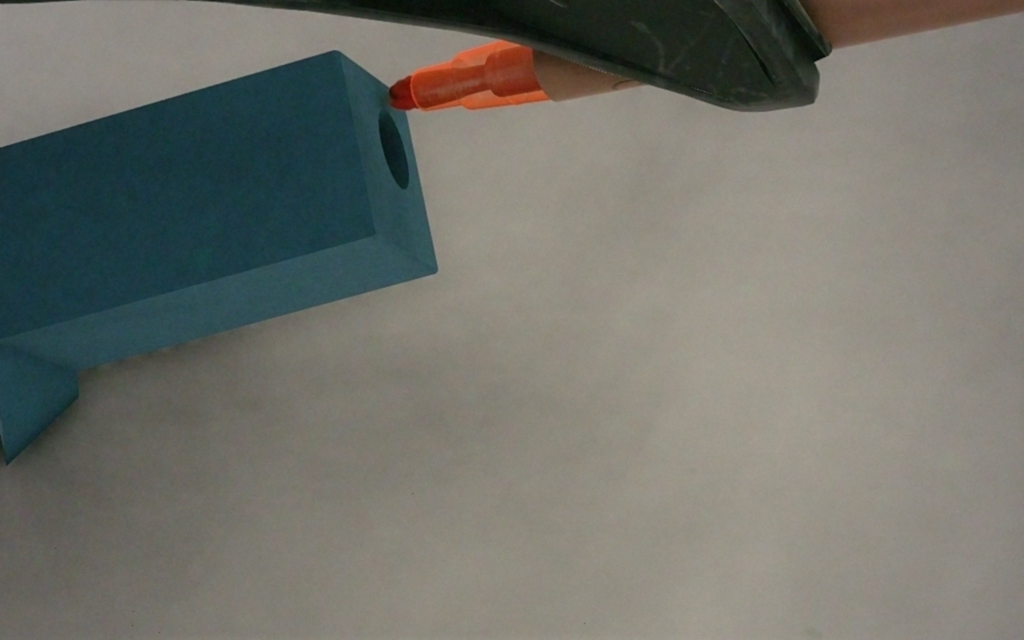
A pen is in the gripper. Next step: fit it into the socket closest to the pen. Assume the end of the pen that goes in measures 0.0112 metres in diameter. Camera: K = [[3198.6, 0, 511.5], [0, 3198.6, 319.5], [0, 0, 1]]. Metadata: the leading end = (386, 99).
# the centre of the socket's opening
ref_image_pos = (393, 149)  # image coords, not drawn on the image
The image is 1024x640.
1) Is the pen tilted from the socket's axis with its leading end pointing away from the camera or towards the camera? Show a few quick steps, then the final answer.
If it were straight, the pen would be seen about 75° from end-on
It's seen about 60° from end-on
Its tail end leans 75 - 60 = 15° towards the camera, so its leading end points away from the camera
Answer: away

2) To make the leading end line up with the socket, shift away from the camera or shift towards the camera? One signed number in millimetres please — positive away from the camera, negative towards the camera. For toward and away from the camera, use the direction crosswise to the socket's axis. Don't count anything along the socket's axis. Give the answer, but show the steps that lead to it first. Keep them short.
Leading end at (386, 99), socket at (393, 149)
Gap along the axis ≈ 0.6 mm
Pushed straight in, it lands at (382, 100)
Its miss has a component of 2.7 px away from the camera
Scale that way ≈ 1.78 px/mm
Offset = 2.7 / 1.78 = 1.5 mm
Answer: -1.5

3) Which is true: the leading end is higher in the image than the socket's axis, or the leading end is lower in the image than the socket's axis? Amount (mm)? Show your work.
Leading end at (386, 99), socket at (393, 149)
Gap along the axis ≈ 0.6 mm
Pushed straight in, it lands at (382, 100)
Its miss has a component of 50.4 px up in the image
Scale that way ≈ 7.04 px/mm
Offset = 50.4 / 7.04 = 7.2 mm
Answer: higher, 7.2 mm

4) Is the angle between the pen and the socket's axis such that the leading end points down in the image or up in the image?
up
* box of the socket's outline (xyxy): [378, 109, 409, 189]
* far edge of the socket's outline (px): (403, 146)
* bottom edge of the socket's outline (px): (405, 189)
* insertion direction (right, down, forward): [-0.94, 0.25, 0.23]
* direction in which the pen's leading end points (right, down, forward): [-0.87, 0.15, 0.47]
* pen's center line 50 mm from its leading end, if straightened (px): (721, 3)
